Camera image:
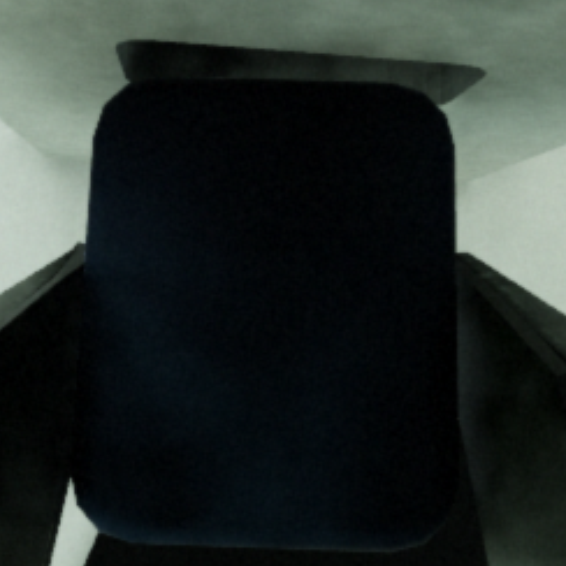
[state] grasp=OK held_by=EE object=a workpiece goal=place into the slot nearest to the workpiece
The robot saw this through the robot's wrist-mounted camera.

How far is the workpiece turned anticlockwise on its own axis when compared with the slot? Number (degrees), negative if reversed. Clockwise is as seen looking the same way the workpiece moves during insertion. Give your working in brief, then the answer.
Across its leading end, its midline runs from (140, 85) to (410, 93)
Matched to the slot, that would run from (138, 82) to (407, 96)
So it's rolled about 6° anticlockwise
Final answer: +6
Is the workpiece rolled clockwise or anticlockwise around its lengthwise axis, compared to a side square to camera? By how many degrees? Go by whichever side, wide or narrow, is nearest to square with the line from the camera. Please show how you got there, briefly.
Across its leading end, its midline runs from (140, 85) to (410, 93)
Square to the camera, that would run from (140, 85) to (410, 93)
So it's rolled about 0°
Final answer: 0 degrees
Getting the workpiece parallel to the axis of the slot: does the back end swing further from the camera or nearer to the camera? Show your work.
If it were straight, the workpiece would be seen about 75° from end-on
It's seen about 78° from end-on
Its back end leans 78 - 75 = 3° further from the camera, so its leading end points nearer to the camera
Final answer: nearer
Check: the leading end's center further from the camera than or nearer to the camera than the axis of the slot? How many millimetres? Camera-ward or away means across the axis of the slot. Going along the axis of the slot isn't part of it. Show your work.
Leading end at (275, 89), slot at (296, 77)
Gap along the axis ≈ 1.6 mm
Pushed straight in, it lands at (275, 81)
Its miss has a component of 5.3 px further from the camera
Scale that way ≈ 1.41 px/mm
Offset = 5.3 / 1.41 = 3.8 mm
Final answer: 3.8 mm further
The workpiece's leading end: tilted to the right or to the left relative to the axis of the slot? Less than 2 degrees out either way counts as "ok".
ok
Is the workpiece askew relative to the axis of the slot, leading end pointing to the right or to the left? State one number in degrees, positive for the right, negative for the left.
-1
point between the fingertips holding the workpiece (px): (269, 244)
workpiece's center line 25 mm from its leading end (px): (271, 217)
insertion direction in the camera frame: [0.05, -0.98, 0.21]
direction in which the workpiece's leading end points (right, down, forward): [0.03, -0.99, 0.17]
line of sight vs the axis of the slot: 74 degrees
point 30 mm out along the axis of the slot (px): (289, 234)
